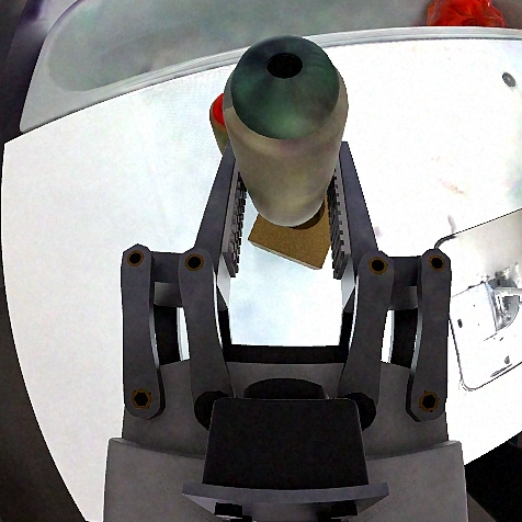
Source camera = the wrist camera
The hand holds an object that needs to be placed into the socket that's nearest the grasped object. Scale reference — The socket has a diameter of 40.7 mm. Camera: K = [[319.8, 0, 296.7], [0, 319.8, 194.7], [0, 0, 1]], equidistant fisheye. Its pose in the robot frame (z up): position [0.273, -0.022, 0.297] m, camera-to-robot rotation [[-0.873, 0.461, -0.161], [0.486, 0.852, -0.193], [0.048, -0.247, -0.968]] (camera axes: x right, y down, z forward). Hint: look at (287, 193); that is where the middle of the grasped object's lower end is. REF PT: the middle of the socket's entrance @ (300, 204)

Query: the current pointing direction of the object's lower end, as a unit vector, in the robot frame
[-0.03, 0.01, -1.00]

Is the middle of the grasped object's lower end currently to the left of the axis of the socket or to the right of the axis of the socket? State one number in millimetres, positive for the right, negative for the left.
-11.6

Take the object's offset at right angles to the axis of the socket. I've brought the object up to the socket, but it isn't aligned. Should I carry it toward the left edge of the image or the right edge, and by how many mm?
The right edge, 11.6 mm

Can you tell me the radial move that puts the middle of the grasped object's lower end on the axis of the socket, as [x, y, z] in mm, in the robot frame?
[-16.0, -4.8, 0.0]

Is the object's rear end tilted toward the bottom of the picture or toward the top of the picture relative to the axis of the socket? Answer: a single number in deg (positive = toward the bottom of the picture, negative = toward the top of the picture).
0

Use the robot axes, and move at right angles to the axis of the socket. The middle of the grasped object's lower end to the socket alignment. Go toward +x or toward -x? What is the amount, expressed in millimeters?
16.0 mm -x

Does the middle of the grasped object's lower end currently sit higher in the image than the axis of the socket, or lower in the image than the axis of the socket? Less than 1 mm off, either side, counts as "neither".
Lower

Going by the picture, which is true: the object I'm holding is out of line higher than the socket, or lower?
lower

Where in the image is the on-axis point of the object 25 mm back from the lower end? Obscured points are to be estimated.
(287, 180)

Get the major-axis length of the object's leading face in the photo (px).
68

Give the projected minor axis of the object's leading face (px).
65

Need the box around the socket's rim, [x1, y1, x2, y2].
[275, 180, 325, 229]

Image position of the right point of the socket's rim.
(325, 205)

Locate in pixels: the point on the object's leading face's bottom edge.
(287, 227)

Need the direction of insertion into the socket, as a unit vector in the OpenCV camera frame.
[-0.05, 0.25, 0.97]

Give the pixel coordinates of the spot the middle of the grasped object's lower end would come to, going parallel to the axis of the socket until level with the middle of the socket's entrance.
(285, 219)

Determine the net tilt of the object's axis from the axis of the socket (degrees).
2
